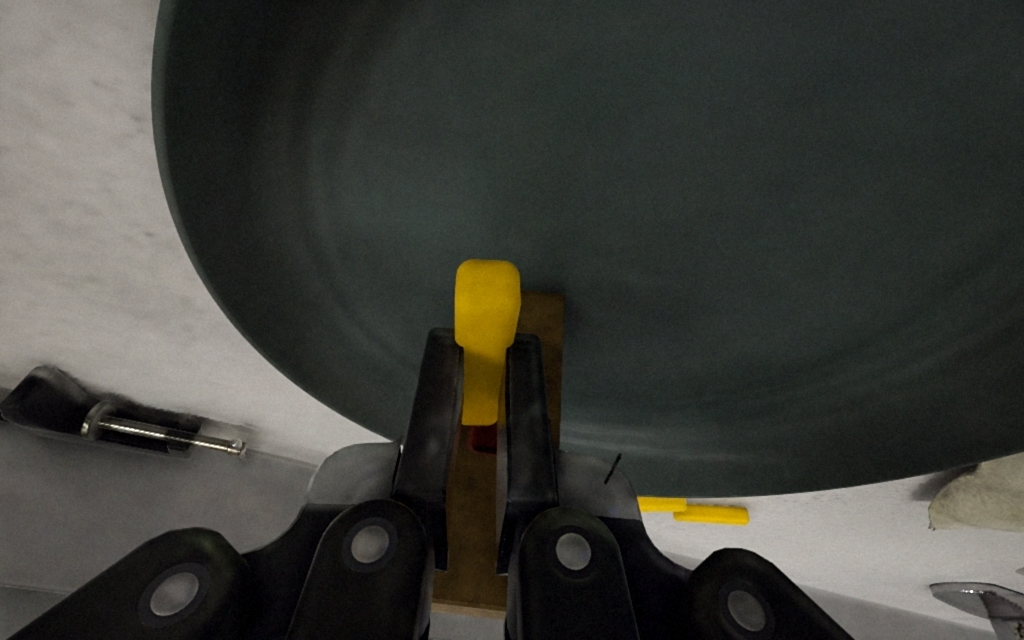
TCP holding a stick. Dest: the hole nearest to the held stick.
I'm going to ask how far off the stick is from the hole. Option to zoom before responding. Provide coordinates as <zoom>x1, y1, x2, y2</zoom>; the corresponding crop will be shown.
<zoom>410, 310, 580, 480</zoom>
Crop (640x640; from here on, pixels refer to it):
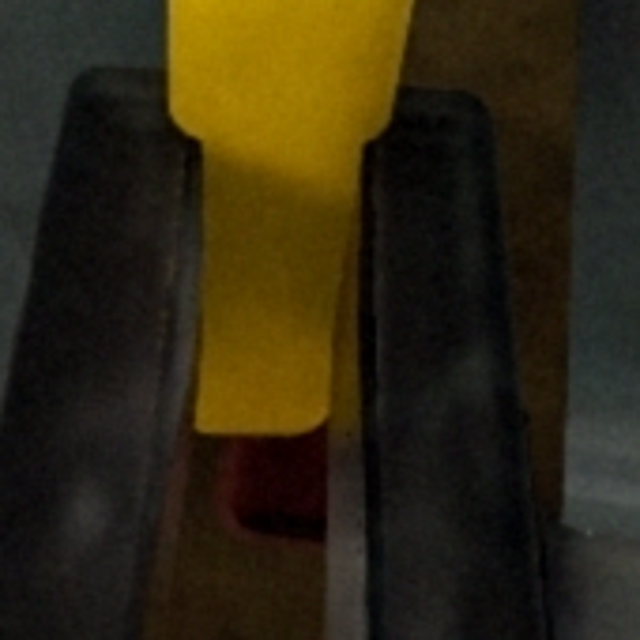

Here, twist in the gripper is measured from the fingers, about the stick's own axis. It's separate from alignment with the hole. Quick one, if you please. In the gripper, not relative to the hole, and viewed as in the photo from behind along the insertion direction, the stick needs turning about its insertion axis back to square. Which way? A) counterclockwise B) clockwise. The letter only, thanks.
B

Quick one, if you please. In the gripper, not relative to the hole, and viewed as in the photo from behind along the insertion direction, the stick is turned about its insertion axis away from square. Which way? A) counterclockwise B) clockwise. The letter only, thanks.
A

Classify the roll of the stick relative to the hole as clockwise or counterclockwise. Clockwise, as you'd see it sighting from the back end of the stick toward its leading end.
Counterclockwise

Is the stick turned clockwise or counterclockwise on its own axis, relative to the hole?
Counterclockwise

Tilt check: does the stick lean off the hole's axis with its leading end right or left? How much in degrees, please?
0 degrees

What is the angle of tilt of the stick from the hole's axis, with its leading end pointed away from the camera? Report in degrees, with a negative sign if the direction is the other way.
1

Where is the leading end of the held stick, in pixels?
(252, 369)

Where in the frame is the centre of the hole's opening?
(311, 459)

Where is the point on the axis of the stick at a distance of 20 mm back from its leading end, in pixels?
(265, 232)

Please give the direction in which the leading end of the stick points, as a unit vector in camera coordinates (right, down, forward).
[-0.10, 0.56, 0.82]

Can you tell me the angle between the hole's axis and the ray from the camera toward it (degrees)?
22

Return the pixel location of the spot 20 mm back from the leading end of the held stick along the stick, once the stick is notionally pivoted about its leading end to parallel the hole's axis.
(263, 225)

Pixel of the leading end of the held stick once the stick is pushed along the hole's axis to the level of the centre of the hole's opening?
(247, 430)
